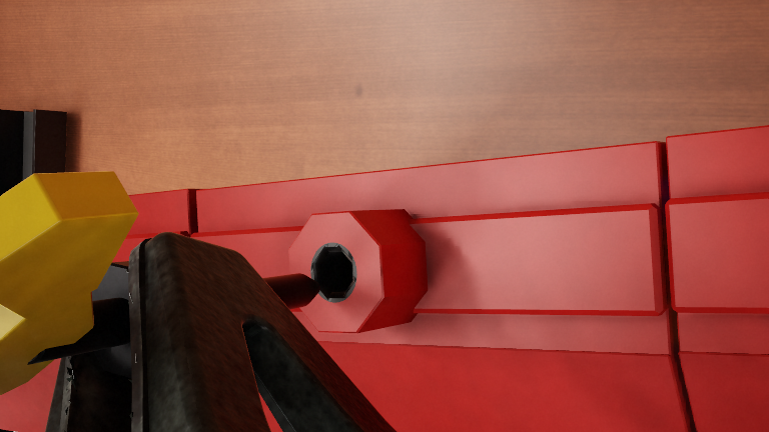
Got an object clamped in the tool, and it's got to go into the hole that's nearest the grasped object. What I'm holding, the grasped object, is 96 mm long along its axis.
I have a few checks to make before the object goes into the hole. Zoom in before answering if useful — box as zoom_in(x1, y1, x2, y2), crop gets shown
zoom_in(230, 210, 400, 380)
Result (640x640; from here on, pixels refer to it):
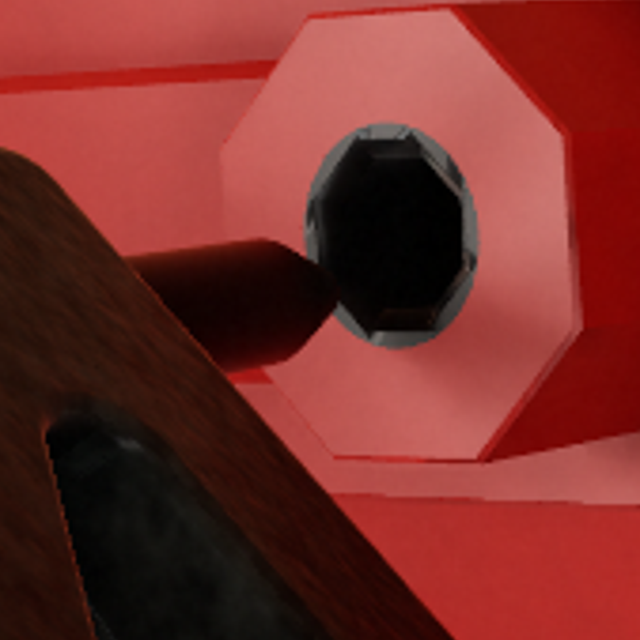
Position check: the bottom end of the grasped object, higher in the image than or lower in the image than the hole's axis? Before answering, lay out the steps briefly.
Leading end at (319, 292), hole at (389, 235)
Gap along the axis ≈ 1.9 mm
Pushed straight in, it lands at (345, 288)
Its miss has a component of 47.2 px down in the image
Scale that way ≈ 20.62 px/mm
Offset = 47.2 / 20.62 = 2.3 mm
Answer: Lower
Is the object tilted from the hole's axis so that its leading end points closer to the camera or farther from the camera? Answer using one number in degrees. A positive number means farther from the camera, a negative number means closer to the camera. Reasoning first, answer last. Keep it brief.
If it were straight, the object would be seen about 41° from end-on
It's seen about 27° from end-on
Its back end leans 41 - 27 = 14° closer to the camera, so its leading end points farther from the camera
Answer: 14
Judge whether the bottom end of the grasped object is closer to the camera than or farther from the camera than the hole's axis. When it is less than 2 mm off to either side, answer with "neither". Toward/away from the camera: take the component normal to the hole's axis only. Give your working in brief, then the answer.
Leading end at (319, 292), hole at (389, 235)
Gap along the axis ≈ 1.9 mm
Pushed straight in, it lands at (345, 288)
Its miss has a component of 50.8 px farther from the camera
Scale that way ≈ 15.75 px/mm
Offset = 50.8 / 15.75 = 3.2 mm
Answer: Farther
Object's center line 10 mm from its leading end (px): (219, 309)
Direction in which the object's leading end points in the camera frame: [0.38, 0.00, 0.92]
